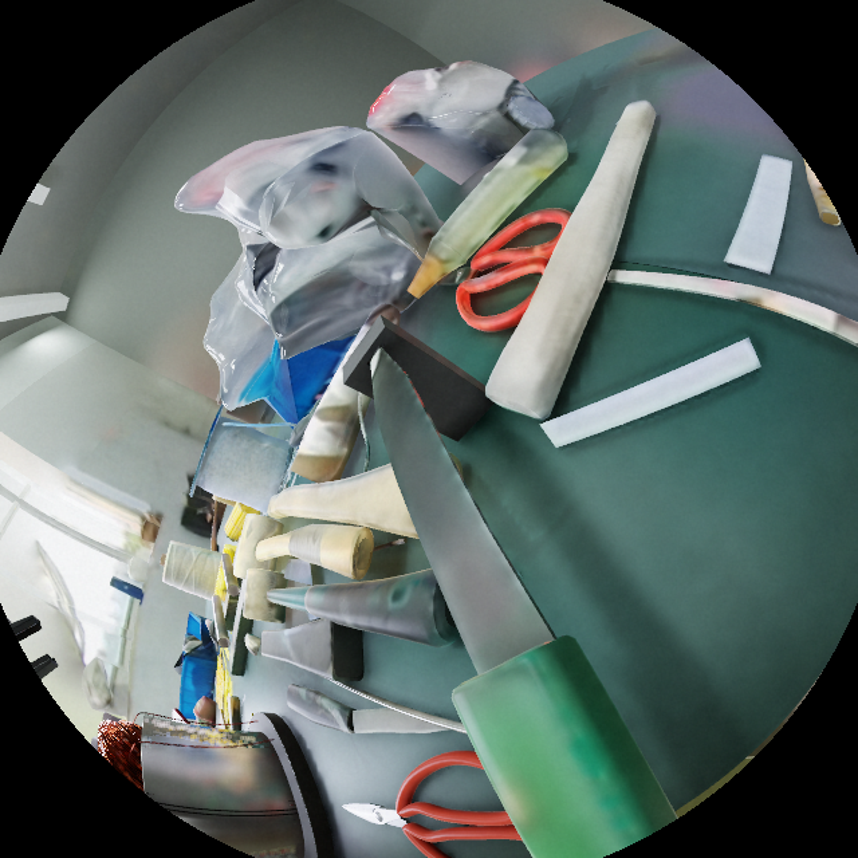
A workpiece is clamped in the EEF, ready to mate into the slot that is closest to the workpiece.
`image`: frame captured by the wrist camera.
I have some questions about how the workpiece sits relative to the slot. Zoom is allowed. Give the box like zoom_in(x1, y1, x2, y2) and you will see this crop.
zoom_in(310, 300, 450, 440)
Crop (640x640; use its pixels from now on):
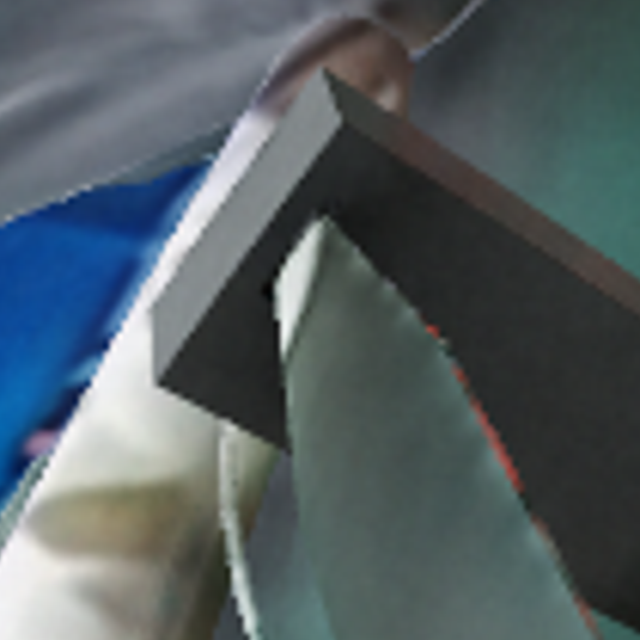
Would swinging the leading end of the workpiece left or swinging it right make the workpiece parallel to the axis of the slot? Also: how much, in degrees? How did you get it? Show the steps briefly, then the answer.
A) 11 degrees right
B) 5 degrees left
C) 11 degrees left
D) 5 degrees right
Leading end at [303, 251]
50 mm back along its center line: [450, 548]
If it were straight, that would be at [390, 566]
The difference has a component of 62.3 px right
At about 14.7 px/mm, that's 62.3 / 14.7 = 4.2 mm
Its back end leans asin(4.2 / 50) = 5° that way, so its leading end points left
Final answer: D
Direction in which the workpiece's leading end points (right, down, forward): [-0.33, -0.59, 0.74]
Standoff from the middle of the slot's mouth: 0.1 mm
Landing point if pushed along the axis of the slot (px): [303, 251]
